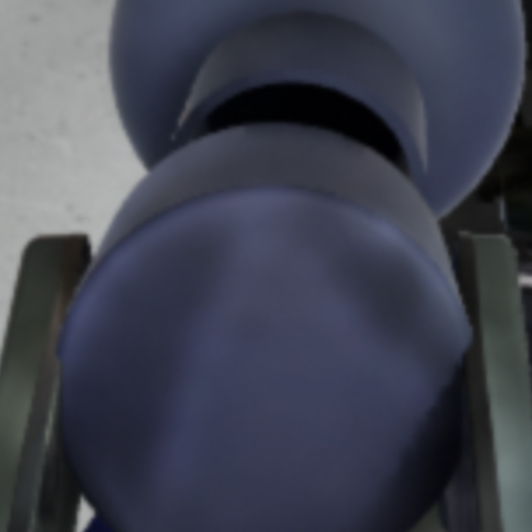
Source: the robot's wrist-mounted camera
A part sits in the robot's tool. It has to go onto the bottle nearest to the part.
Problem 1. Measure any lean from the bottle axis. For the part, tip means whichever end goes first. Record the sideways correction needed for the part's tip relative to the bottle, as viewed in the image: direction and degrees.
Right, 2.0°
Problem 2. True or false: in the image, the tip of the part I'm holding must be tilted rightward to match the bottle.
True
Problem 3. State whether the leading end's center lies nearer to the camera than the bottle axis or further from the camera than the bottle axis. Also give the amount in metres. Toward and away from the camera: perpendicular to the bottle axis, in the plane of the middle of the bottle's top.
0.000 m
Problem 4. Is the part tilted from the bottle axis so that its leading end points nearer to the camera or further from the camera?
Further
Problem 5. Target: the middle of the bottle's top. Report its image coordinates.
(295, 188)
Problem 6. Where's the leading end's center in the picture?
(275, 292)
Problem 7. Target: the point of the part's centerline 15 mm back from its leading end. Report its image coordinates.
(270, 344)
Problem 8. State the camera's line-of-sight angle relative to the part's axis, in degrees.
21.5
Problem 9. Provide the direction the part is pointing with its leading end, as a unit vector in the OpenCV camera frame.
[-0.07, -0.13, 0.99]
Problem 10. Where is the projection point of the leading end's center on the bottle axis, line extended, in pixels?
(277, 290)
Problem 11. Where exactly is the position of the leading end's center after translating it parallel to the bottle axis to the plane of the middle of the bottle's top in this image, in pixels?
(293, 189)
